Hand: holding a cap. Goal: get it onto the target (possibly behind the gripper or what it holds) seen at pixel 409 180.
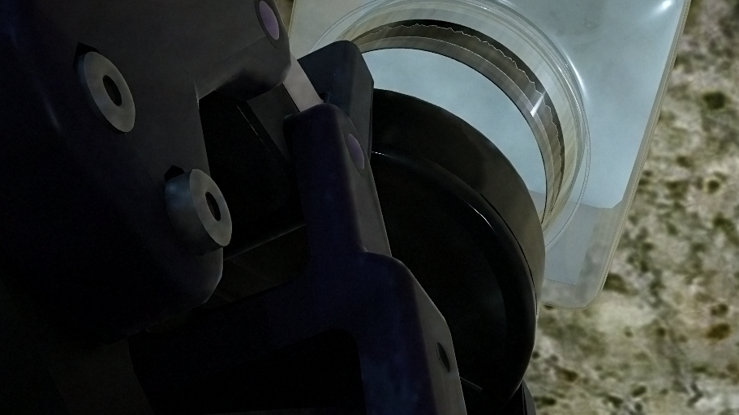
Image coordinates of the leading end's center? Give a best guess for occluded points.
(369, 246)

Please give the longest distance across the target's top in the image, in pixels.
291 px

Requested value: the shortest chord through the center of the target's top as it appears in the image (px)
257 px

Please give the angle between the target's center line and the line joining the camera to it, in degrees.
27.6°

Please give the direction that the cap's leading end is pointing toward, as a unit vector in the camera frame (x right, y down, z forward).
[0.16, -0.45, 0.88]

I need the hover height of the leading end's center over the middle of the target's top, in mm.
17.5 mm

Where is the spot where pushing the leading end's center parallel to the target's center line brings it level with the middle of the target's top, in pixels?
(399, 201)

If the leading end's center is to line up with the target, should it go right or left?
Right

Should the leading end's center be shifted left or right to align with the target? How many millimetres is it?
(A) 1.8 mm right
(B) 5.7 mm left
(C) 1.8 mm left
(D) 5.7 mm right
A

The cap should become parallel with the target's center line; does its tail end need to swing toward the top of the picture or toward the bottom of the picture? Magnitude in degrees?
Up, 4.9°

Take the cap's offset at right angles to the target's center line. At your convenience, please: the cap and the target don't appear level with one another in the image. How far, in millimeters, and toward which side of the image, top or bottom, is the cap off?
Toward the bottom, 4.1 mm

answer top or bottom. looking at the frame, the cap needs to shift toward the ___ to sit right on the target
top

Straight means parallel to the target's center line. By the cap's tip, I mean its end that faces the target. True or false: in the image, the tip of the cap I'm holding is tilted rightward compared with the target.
False

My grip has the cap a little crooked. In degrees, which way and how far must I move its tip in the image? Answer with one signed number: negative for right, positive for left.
-5.3°

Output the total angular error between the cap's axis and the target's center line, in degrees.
7.2°
